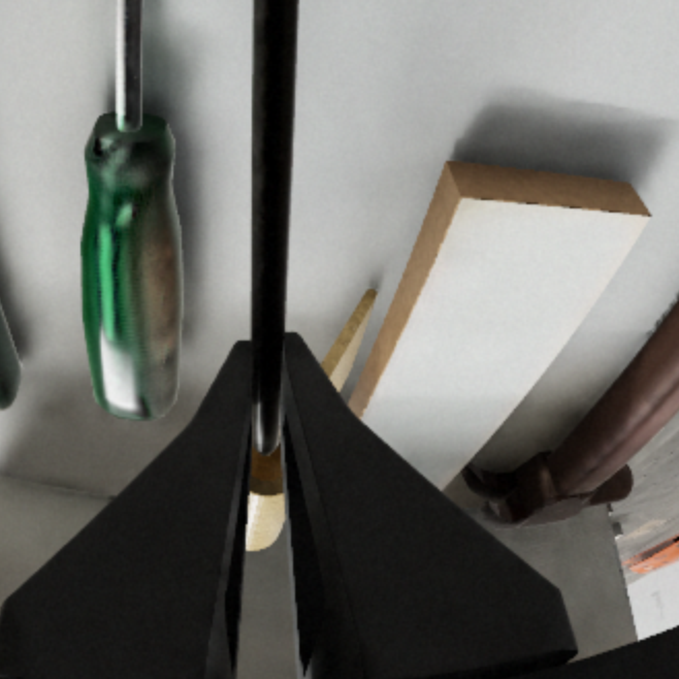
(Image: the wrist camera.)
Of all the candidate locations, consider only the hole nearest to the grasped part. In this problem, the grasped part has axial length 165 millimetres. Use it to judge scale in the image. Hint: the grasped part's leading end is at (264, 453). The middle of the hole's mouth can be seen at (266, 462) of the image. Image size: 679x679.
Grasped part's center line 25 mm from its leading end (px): (266, 382)
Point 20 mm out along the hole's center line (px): (276, 422)
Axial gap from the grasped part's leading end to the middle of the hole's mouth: 1.8 mm
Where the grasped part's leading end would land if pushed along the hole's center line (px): (264, 456)
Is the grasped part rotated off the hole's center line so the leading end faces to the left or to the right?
Right
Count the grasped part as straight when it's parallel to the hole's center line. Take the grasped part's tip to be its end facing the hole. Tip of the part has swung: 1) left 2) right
2
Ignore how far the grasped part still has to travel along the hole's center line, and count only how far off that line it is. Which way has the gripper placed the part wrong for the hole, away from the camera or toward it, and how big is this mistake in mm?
Away from the camera, 1.4 mm.
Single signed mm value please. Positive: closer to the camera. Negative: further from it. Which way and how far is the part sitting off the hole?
-1.4
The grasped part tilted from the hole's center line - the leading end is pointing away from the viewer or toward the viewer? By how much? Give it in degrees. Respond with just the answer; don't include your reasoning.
9° toward
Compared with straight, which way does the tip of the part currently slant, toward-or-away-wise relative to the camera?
Toward the camera
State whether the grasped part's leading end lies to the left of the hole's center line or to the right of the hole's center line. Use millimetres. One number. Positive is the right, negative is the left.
-0.9
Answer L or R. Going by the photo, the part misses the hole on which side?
L
